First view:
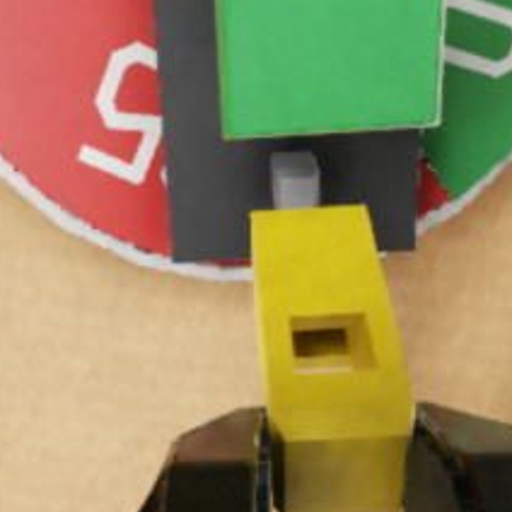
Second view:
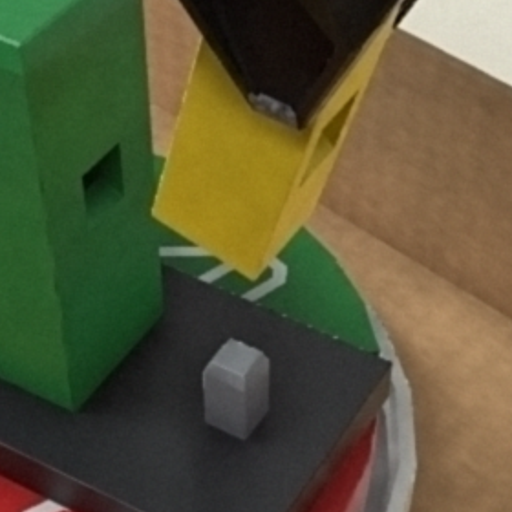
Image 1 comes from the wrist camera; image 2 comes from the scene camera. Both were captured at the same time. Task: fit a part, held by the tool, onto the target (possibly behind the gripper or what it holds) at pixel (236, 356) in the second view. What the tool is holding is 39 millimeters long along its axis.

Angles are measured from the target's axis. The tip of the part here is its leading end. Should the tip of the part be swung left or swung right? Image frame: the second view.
It should be swung right.
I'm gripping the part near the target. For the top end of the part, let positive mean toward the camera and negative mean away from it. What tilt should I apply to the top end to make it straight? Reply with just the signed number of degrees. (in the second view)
-8
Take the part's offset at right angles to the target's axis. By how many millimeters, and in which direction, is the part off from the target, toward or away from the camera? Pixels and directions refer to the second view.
0.8 mm toward the camera
